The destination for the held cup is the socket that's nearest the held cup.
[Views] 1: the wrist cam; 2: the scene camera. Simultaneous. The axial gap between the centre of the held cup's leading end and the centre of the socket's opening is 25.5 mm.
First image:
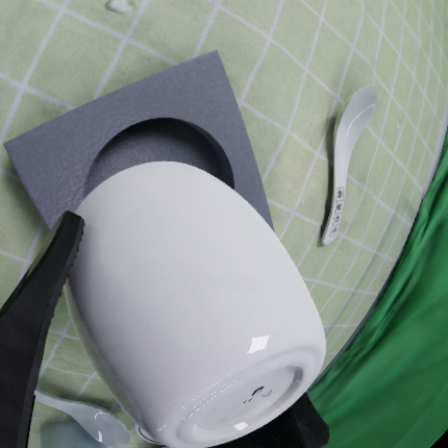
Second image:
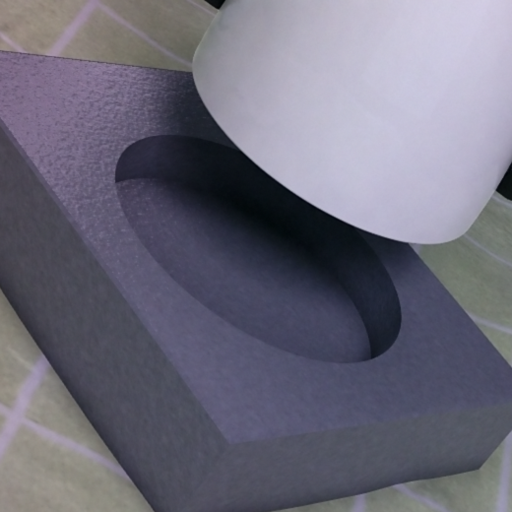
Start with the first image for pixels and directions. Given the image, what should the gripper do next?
Move the held cup 9.2 mm right and 14.4 mm toward the top of the picture. Then guide it straight in.
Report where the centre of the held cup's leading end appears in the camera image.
x=158, y=252
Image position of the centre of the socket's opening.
x=164, y=199
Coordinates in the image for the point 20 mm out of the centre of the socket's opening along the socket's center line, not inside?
x=177, y=214
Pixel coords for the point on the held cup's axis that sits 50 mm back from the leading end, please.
x=207, y=335
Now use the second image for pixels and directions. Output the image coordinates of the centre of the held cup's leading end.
x=335, y=138
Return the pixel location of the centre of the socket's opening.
x=262, y=244
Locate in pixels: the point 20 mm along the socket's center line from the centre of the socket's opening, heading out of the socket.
x=305, y=181
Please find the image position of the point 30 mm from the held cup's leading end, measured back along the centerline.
x=398, y=37
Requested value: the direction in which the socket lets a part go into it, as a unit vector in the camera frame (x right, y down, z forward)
[-0.54, 0.69, 0.48]
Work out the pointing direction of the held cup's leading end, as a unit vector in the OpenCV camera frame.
[-0.52, 0.69, 0.50]
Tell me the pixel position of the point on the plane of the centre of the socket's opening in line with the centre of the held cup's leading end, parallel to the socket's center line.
x=281, y=217
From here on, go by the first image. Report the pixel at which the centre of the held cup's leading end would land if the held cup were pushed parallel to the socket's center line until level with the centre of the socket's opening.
x=145, y=228
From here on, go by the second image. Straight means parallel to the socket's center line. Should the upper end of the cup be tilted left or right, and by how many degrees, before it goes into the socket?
Right, 1.6 degrees
